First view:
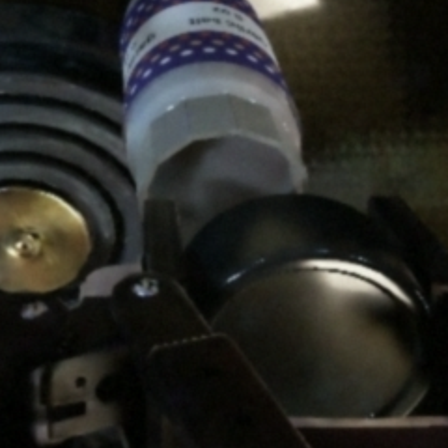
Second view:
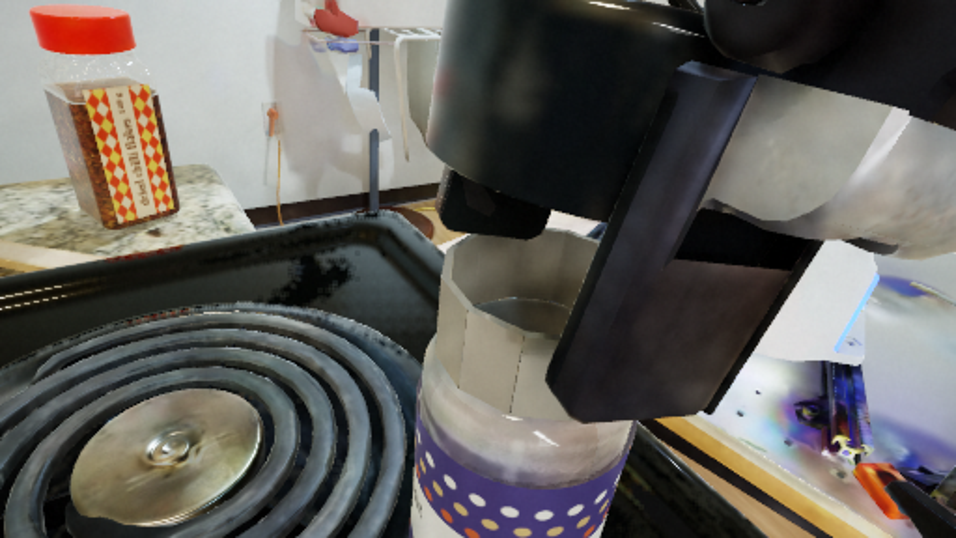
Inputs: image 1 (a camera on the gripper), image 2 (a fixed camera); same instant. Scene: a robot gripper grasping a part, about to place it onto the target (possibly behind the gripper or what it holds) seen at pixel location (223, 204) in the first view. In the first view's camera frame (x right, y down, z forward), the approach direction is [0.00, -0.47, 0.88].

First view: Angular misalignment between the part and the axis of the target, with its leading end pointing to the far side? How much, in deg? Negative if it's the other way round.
5.8
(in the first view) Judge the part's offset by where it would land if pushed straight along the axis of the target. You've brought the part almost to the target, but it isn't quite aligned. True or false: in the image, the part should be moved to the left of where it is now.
True
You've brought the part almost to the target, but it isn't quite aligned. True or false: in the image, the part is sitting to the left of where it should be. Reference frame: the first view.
False
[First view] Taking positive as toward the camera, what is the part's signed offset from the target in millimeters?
-6.4 mm
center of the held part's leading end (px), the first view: (285, 288)
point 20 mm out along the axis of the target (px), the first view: (236, 261)
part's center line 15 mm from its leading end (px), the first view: (301, 337)
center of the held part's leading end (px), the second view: (581, 171)
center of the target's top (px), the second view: (549, 273)
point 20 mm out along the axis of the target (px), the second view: (571, 168)
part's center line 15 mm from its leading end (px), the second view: (614, 59)
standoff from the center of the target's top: 23.4 mm
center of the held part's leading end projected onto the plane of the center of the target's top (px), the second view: (552, 306)
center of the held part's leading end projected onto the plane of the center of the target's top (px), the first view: (265, 218)
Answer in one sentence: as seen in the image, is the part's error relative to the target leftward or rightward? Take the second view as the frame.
Its error is rightward.
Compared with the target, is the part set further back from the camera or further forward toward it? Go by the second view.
Further forward
